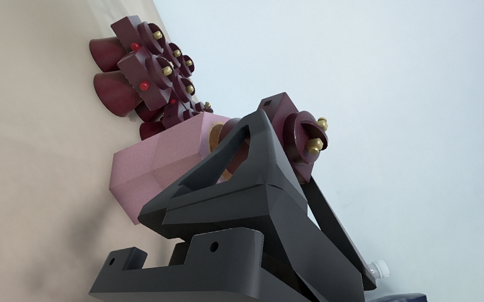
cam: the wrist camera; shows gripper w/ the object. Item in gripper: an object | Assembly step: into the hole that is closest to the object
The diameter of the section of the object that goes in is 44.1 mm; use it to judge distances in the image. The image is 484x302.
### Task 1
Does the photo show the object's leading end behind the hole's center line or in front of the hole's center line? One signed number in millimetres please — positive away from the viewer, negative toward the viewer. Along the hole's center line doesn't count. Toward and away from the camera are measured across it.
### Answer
-0.1
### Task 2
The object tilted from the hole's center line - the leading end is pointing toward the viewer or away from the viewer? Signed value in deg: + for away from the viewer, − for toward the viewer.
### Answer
+17
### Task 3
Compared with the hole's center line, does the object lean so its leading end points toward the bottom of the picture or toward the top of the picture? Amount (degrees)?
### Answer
8° up
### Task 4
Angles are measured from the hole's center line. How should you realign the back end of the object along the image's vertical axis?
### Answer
Tilt it up
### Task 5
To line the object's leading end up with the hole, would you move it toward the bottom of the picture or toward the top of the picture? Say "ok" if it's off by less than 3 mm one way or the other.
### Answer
ok
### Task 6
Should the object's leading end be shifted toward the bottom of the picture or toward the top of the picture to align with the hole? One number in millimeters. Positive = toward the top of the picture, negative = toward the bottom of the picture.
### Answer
-0.2
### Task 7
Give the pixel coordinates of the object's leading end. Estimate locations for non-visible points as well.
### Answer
(240, 147)
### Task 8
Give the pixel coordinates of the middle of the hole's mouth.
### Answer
(228, 152)
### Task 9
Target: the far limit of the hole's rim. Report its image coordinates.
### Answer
(241, 147)
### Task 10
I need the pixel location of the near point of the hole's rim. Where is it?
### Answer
(212, 158)
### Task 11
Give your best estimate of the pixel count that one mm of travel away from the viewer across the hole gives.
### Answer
0.7
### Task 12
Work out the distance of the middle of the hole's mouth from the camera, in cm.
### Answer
18.2 cm
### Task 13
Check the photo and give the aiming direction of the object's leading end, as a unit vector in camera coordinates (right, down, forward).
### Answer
[-0.72, 0.11, 0.69]
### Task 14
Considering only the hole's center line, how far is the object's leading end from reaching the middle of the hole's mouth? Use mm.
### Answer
11.0 mm
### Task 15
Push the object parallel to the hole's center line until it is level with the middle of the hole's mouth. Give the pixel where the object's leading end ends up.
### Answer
(228, 152)
